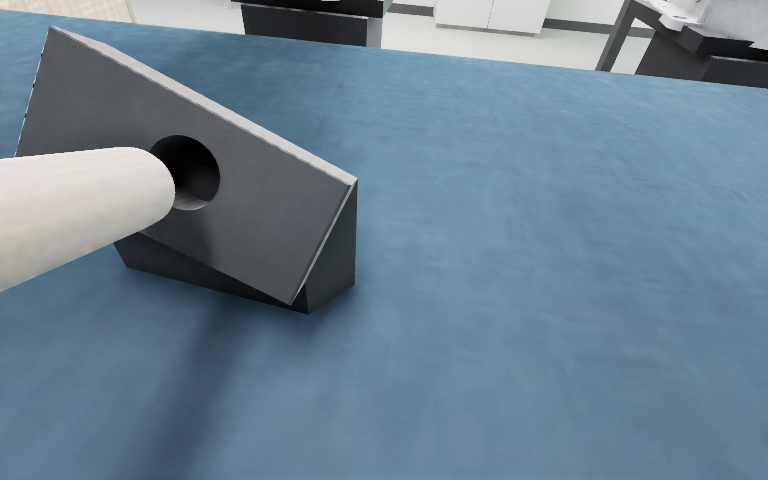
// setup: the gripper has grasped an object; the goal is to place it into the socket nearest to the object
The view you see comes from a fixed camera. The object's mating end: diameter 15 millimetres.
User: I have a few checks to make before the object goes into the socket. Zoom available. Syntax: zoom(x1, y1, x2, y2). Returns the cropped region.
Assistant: zoom(40, 70, 320, 350)
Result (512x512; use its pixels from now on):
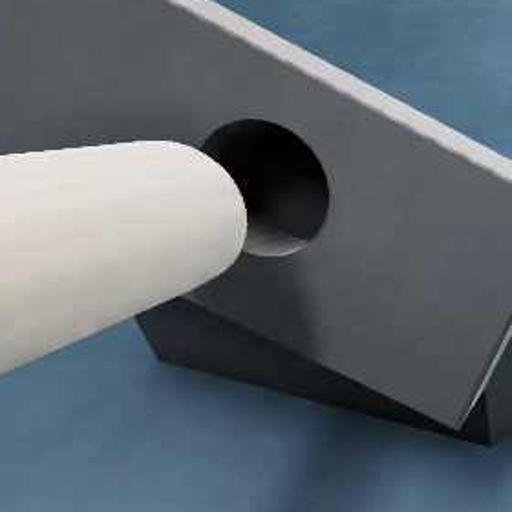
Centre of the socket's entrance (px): (261, 189)
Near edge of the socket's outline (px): (326, 178)
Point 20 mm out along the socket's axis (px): (140, 208)
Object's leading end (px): (189, 210)
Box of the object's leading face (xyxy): [123, 142, 254, 274]

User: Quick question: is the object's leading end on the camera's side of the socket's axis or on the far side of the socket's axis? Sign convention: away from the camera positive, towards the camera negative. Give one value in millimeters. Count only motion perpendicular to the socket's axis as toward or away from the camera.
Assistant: 3.1

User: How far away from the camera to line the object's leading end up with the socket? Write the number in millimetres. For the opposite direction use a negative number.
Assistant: -3.1
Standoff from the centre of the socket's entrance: 9.0 mm
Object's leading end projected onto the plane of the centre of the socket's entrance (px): (238, 201)
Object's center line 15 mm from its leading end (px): (73, 236)
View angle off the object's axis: 35.4°
